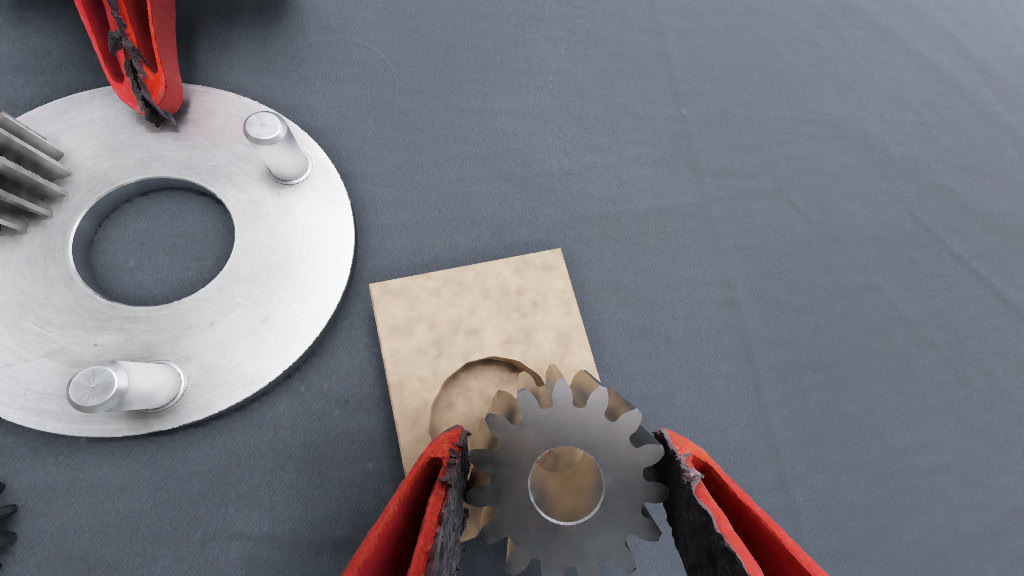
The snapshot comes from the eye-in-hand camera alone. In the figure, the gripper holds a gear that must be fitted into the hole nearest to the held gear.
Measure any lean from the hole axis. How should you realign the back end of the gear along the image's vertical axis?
Tilt it up
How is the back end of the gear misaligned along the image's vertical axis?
Tilted down
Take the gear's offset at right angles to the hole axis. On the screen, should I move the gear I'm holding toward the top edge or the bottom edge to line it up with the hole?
top
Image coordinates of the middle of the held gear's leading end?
[556, 443]
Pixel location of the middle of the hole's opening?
[495, 422]
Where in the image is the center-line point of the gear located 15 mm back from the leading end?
[561, 465]
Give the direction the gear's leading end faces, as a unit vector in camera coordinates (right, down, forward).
[0.03, 0.08, 1.00]
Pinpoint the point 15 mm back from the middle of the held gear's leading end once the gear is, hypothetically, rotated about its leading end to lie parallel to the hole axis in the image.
[576, 453]
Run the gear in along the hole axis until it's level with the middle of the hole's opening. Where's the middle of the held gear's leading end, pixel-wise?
[531, 431]
